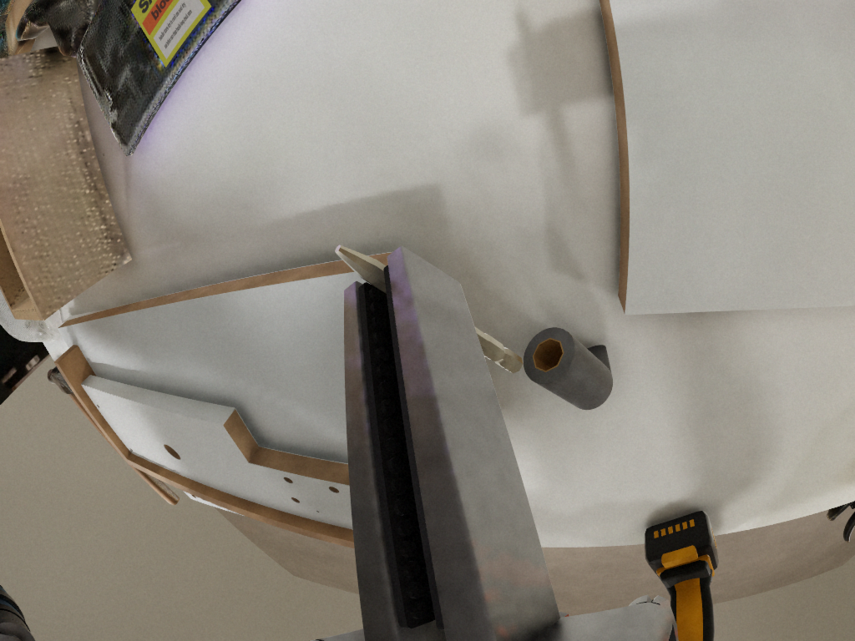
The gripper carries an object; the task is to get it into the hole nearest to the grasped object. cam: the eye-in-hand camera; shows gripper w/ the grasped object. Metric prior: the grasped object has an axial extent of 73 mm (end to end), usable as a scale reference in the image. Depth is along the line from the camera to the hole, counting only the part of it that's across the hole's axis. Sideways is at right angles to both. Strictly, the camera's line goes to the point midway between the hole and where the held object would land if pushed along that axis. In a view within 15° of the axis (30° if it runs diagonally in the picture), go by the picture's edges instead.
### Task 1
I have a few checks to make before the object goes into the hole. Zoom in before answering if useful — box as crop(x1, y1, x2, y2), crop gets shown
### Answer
crop(470, 320, 600, 450)
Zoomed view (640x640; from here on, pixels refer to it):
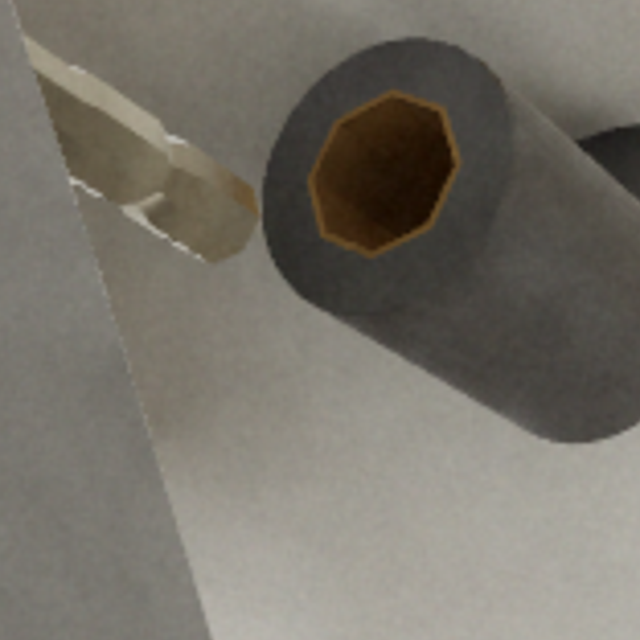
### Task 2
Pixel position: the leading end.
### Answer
x=220, y=220
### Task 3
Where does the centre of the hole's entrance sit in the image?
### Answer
x=382, y=172
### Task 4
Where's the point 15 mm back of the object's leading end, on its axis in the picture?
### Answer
x=99, y=140
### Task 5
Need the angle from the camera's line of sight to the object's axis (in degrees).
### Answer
37°
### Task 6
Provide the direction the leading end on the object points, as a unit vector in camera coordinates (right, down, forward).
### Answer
[0.67, 0.41, 0.62]
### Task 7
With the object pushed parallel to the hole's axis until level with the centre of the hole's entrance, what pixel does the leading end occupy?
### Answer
x=318, y=280
